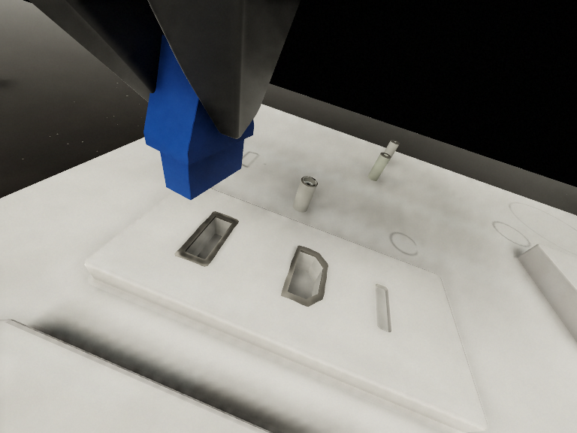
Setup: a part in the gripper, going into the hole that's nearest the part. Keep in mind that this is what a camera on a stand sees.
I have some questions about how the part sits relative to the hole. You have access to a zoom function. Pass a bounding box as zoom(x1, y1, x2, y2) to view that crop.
zoom(0, 40, 290, 330)
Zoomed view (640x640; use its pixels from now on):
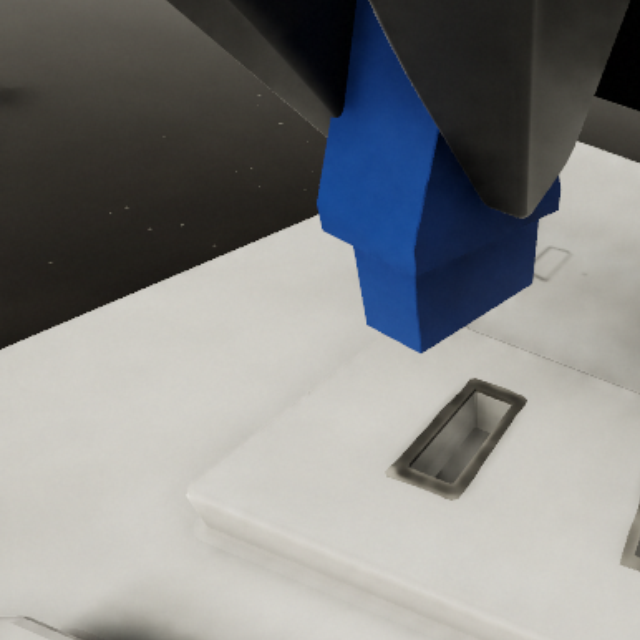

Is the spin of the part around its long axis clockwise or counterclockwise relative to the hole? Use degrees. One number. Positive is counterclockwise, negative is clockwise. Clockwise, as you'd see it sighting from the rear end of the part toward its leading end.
-10

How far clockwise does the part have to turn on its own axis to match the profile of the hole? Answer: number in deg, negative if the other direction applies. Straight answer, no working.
-10

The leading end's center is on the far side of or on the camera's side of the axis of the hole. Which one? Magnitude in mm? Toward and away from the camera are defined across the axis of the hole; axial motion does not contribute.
Camera's side, 6.7 mm

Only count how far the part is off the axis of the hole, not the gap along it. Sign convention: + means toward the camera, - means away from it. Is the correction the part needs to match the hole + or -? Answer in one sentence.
The correction is -.

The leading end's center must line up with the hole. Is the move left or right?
Right

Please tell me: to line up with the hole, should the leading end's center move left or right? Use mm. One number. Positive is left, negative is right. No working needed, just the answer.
-0.6

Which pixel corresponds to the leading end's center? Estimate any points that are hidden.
[459, 301]

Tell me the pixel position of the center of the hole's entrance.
[465, 431]

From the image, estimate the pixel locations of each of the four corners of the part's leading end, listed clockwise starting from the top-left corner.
[365, 324], [488, 261], [533, 283], [421, 354]

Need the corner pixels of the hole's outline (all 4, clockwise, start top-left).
[475, 387], [514, 402], [452, 485], [406, 466]

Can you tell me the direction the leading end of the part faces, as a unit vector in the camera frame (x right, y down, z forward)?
[-0.23, 0.72, 0.65]

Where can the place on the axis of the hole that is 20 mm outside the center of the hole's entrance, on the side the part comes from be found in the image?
[465, 334]

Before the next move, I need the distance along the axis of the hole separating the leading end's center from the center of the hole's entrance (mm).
29.8 mm

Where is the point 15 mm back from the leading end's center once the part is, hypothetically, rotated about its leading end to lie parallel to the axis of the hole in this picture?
[457, 162]

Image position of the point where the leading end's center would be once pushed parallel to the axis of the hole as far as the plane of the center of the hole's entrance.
[460, 465]

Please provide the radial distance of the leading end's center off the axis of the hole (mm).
6.7 mm
